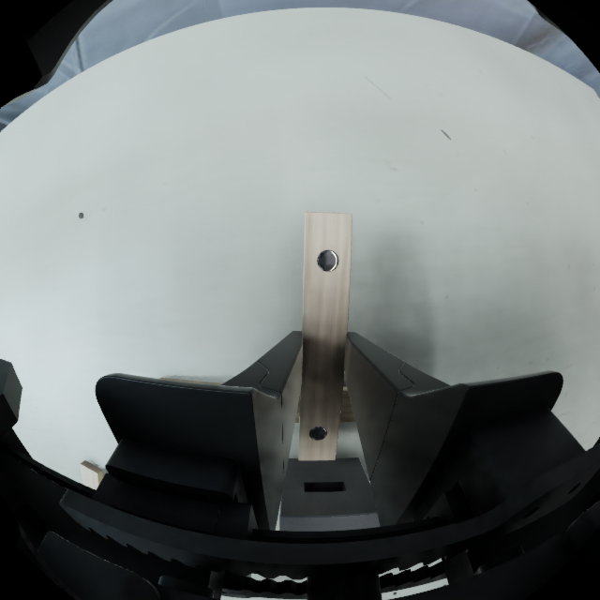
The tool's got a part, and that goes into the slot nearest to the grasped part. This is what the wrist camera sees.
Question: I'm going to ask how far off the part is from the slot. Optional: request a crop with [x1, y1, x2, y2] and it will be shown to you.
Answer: [200, 320, 430, 550]
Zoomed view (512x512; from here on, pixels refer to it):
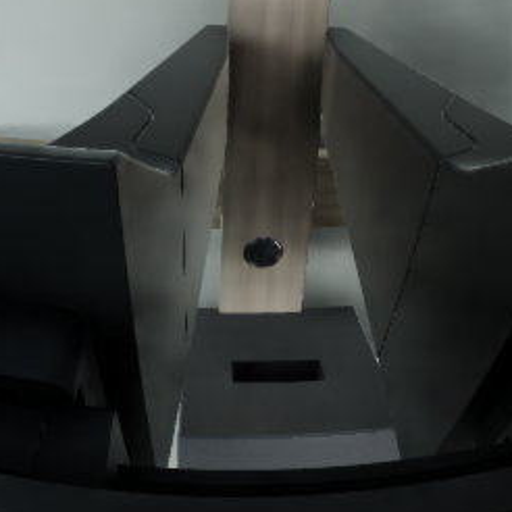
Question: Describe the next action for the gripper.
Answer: Tilt the part's rear end 13.1° away from the camera, pivoting on its leading end. Move the part 4.7 mm right and 8.4 mm towards the camera. Then slide it straight in.
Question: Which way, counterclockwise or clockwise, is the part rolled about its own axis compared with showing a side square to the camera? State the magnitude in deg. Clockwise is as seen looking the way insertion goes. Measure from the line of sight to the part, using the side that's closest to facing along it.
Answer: counterclockwise, 5.6°
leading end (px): (259, 304)
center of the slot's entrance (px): (277, 371)
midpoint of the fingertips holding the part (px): (265, 53)
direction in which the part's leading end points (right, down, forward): [-0.02, 0.99, 0.17]
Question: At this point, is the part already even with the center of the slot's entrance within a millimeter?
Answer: no
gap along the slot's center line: 12.7 mm
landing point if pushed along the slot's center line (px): (257, 350)
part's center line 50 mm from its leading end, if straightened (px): (269, 82)
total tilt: 13.1°
